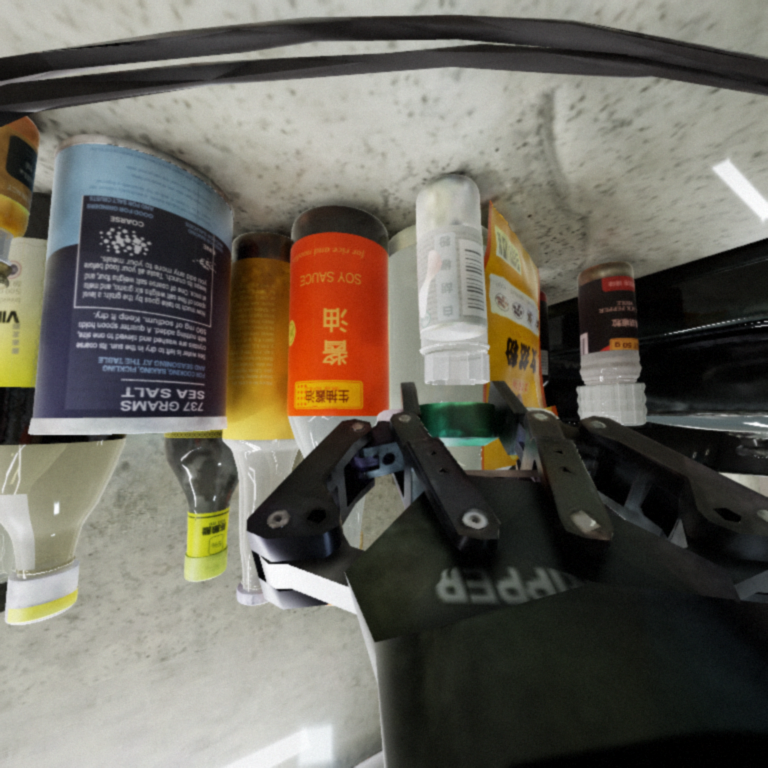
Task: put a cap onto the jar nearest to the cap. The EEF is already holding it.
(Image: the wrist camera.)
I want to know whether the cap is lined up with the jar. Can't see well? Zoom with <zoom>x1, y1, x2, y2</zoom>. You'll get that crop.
<zoom>390, 330, 530, 470</zoom>
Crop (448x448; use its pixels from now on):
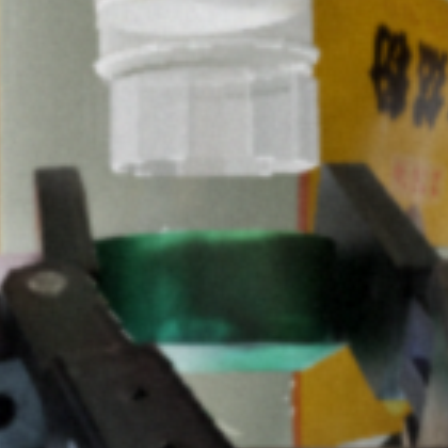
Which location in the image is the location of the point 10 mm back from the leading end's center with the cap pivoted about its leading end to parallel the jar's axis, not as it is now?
[202, 307]
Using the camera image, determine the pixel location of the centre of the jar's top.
[210, 168]
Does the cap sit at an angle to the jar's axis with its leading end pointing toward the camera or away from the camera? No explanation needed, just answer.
Away
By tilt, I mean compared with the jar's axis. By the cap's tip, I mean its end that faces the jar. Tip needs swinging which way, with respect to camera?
Toward the camera.
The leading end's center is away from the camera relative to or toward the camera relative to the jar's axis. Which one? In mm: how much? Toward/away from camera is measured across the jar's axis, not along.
Unclear from this view: probably between 36.0 mm toward and 12.0 mm toward. A closer look or another angle would help.
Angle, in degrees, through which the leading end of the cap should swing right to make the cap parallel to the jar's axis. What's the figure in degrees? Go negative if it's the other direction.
+1
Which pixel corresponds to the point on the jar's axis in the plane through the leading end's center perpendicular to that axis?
[211, 246]
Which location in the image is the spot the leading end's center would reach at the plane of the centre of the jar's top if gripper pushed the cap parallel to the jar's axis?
[199, 158]
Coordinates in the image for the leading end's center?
[201, 244]
